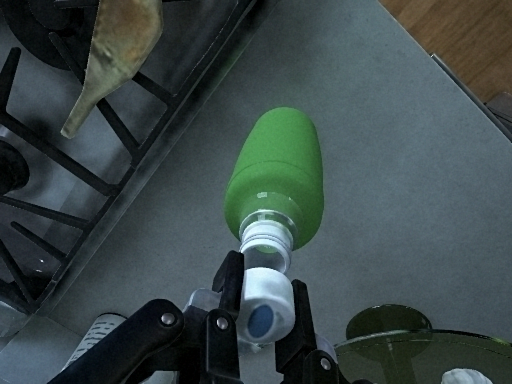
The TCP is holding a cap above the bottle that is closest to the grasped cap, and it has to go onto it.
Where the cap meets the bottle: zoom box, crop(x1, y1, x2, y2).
crop(200, 230, 320, 350)
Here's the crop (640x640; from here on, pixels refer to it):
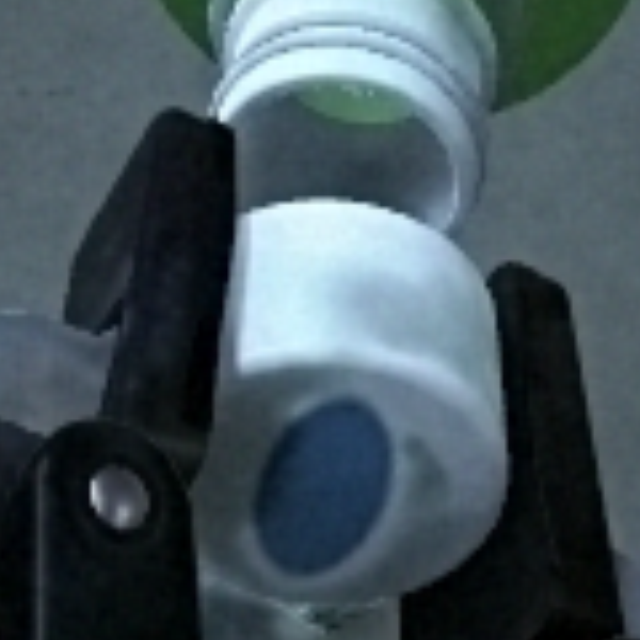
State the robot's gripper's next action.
Swing the cap's back end 6° left, pivoting on its leading end. Shift the cap 2.4 mm towards the camera. Then slide it straight on.
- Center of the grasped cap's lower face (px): (324, 331)
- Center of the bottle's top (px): (340, 183)
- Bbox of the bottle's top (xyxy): [208, 74, 476, 286]
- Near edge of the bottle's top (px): (356, 74)
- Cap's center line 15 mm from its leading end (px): (323, 470)
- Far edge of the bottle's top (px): (325, 283)
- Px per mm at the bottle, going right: 10.5
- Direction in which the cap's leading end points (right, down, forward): [0.02, -0.47, 0.88]
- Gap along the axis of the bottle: 16.7 mm
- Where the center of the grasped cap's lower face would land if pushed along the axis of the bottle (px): (343, 203)
